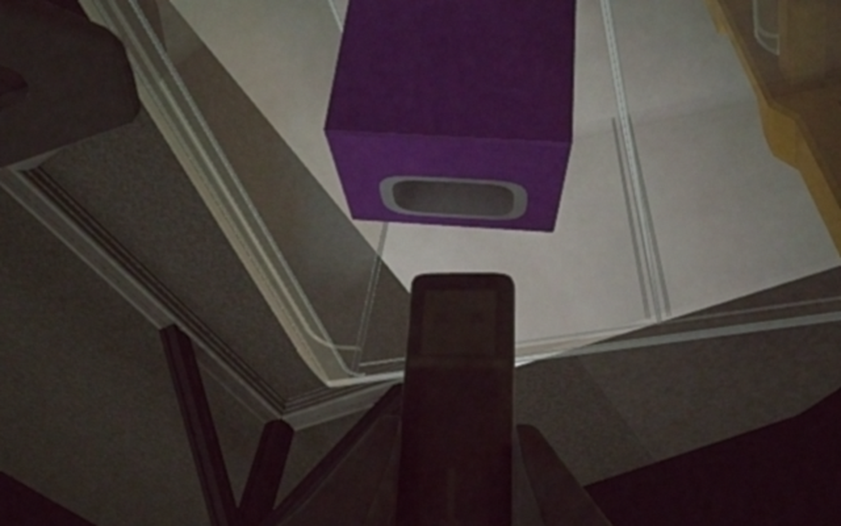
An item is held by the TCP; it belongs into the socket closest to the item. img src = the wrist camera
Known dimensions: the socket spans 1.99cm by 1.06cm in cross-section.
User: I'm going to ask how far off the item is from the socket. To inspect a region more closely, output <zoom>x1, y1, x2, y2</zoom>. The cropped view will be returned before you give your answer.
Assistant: <zoom>180, 46, 660, 526</zoom>
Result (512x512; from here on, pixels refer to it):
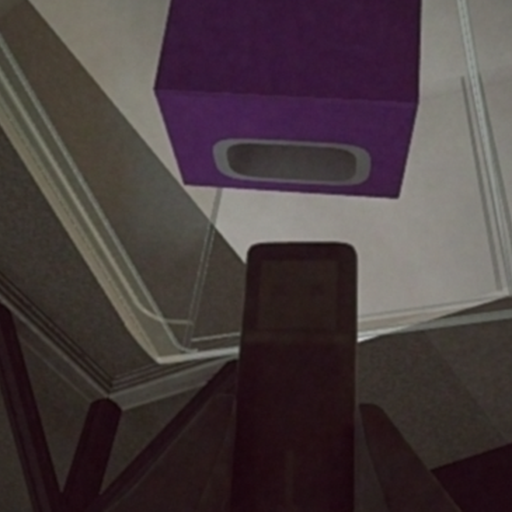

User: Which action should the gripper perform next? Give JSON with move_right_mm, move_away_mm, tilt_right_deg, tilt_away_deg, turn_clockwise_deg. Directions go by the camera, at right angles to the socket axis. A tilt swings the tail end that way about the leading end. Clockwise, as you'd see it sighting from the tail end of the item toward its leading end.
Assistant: {"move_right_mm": -3.1, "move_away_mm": -15.2, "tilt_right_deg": -2, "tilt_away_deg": 4, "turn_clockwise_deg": 4}

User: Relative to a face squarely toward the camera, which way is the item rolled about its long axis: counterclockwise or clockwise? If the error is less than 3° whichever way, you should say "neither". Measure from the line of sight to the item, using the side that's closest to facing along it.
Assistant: counterclockwise

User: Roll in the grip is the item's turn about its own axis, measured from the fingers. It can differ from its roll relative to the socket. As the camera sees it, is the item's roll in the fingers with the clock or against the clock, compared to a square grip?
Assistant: against the clock

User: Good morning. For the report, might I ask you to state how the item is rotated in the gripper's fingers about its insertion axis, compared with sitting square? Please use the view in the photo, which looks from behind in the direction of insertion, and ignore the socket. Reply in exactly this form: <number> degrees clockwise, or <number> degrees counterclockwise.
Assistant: 6 degrees counterclockwise

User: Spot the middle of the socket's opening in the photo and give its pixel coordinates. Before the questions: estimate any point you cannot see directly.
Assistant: [291, 162]

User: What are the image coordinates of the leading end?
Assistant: [302, 251]

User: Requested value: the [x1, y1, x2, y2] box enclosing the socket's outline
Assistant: [226, 143, 356, 181]

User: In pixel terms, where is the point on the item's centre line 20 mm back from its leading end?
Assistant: [297, 366]

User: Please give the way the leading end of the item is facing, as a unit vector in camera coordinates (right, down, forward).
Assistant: [0.07, -0.88, 0.47]

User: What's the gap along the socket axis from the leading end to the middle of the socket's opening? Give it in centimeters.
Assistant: 0.79 cm

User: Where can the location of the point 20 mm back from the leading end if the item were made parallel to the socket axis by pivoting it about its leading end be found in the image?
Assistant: [291, 368]

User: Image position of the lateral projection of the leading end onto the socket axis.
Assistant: [286, 209]

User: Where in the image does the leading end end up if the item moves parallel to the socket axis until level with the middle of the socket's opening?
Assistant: [306, 208]
